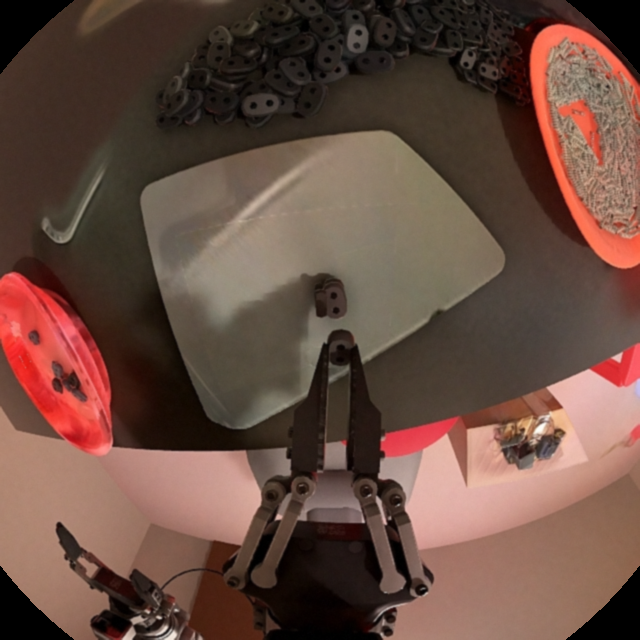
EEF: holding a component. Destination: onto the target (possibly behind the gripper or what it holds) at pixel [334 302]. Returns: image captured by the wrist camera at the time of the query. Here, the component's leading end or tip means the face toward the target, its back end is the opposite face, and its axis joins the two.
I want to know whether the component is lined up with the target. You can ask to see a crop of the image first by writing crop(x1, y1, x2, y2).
crop(260, 250, 390, 380)
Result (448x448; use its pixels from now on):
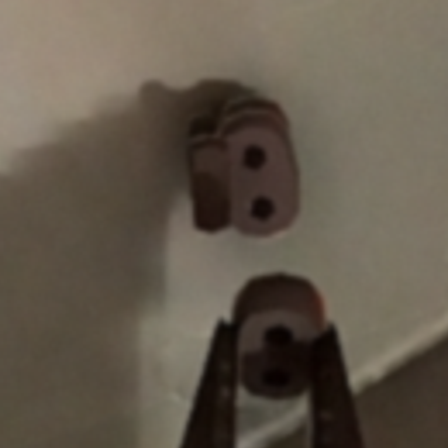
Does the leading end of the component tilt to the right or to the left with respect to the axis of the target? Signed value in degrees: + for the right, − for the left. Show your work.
Leading end at [278, 320]
10 mm back along its center line: [276, 372]
If it were straight, that would be at [278, 354]
The difference has a component of 1.7 px to the left
At about 7.31 px/mm, that's 1.7 / 7.31 = 0.2 mm
Its back end leans asin(0.2 / 10) = 1° that way, so its leading end points to the right
=> 1
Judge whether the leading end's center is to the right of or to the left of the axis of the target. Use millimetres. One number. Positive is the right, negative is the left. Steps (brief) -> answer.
Leading end at [278, 320], target at [257, 182]
Gap along the axis ≈ 25.2 mm
Pushed straight on, it lands at [277, 250]
Its miss has a component of 19.7 px to the right
Scale that way ≈ 6.01 px/mm
Offset = 19.7 / 6.01 = 3.3 mm
=> 3.3
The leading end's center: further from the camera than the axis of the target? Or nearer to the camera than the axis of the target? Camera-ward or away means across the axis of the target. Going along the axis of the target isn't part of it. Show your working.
Leading end at [278, 320], target at [257, 182]
Gap along the axis ≈ 25.2 mm
Pushed straight on, it lands at [277, 250]
Its miss has a component of 67.9 px further from the camera
Scale that way ≈ 5.59 px/mm
Offset = 67.9 / 5.59 = 12.1 mm
=> further
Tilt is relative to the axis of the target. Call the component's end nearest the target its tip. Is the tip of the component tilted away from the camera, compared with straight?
No
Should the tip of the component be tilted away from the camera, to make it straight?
Yes
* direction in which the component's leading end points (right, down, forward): [0.07, -0.67, 0.74]
